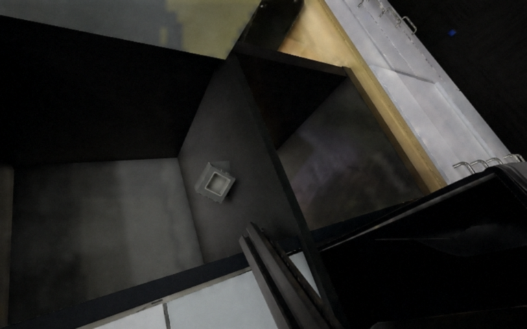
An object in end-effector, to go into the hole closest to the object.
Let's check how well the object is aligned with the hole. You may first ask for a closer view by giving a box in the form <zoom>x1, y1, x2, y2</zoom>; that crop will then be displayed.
<zoom>180, 140, 360, 320</zoom>
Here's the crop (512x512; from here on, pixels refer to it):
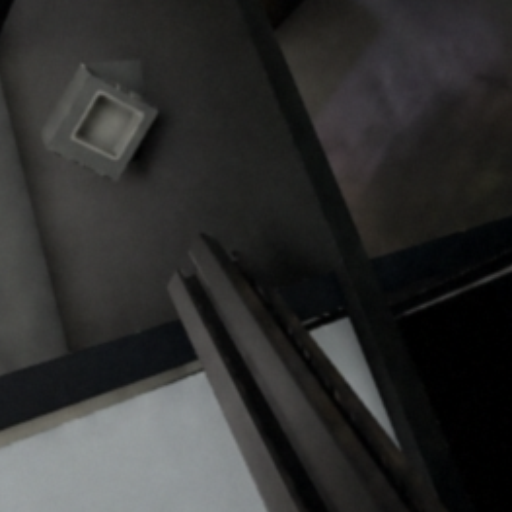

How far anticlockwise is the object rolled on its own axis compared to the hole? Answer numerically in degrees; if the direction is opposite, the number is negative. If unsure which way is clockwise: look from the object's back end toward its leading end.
-1

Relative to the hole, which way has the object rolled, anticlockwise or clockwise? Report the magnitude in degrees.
clockwise, 1 degree

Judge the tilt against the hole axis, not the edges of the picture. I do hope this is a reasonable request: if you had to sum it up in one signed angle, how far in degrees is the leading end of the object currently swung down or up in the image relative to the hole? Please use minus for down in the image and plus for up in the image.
-4°

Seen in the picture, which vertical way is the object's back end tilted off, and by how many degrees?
Up, 4°

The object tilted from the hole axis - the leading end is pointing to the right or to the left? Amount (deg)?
right, 5 degrees

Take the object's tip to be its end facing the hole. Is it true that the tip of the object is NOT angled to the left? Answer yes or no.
yes

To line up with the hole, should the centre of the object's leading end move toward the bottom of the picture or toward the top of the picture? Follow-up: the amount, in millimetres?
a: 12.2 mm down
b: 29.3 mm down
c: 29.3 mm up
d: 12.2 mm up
d

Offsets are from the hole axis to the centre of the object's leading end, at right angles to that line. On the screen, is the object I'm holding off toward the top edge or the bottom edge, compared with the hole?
bottom

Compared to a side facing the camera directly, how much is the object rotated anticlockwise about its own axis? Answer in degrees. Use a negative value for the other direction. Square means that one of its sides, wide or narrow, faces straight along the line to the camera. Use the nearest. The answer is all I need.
29

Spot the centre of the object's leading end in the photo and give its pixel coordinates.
(209, 273)

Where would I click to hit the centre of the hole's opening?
(108, 125)

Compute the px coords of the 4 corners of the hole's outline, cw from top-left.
(99, 93), (141, 115), (116, 157), (73, 136)

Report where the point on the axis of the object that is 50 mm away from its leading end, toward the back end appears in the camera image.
(250, 339)

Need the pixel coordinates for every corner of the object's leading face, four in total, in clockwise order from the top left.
(199, 231), (252, 258), (219, 314), (165, 288)

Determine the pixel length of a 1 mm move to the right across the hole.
1.7

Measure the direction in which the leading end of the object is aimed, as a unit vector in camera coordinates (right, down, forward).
[-0.29, -0.14, 0.95]

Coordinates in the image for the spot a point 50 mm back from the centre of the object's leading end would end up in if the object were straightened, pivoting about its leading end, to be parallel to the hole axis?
(263, 346)

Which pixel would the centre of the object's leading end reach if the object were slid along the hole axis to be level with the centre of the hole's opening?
(114, 145)
